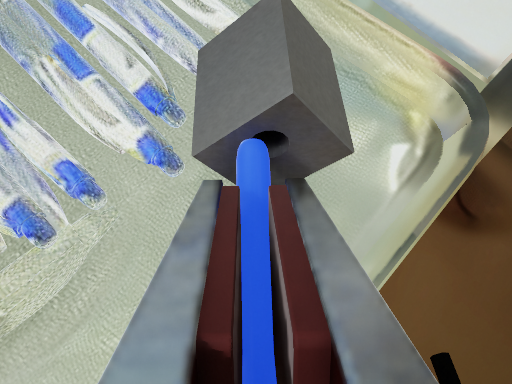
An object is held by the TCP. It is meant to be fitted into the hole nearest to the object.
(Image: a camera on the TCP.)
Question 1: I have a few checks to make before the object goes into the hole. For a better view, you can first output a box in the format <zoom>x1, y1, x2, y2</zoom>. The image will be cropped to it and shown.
<zoom>150, 60, 360, 270</zoom>
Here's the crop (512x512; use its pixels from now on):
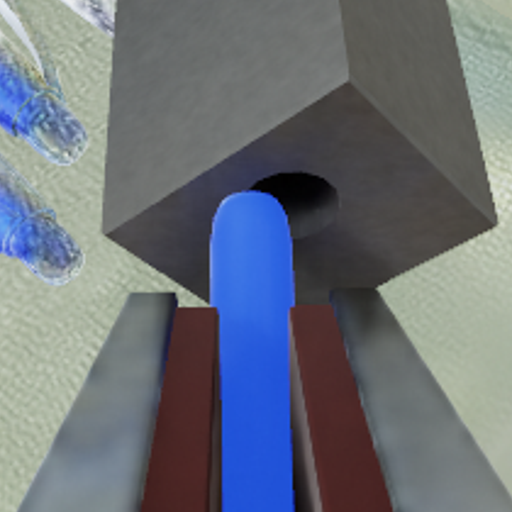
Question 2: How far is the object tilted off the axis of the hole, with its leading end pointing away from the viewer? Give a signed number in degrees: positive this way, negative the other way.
-12
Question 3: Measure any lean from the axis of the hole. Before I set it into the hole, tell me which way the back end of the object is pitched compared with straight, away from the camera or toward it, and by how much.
Away from the camera by 12°
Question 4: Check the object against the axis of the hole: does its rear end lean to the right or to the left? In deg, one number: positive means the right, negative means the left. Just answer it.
-1
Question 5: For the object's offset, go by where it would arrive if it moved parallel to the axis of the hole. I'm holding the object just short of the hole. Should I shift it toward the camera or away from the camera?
I should shift it away from the camera.
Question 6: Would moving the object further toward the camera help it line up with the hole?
No
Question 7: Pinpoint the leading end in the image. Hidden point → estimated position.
[249, 201]
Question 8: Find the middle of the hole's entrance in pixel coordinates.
[290, 206]
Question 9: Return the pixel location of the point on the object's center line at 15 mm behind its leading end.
[254, 374]
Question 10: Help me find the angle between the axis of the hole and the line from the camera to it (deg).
48
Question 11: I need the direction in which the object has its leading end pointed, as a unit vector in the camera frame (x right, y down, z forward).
[-0.03, -0.92, 0.40]
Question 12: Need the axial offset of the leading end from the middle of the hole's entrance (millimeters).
2.3
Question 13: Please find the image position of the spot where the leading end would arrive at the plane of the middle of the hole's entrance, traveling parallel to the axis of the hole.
[248, 180]
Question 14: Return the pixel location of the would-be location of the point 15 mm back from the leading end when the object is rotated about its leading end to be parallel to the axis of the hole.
[257, 354]
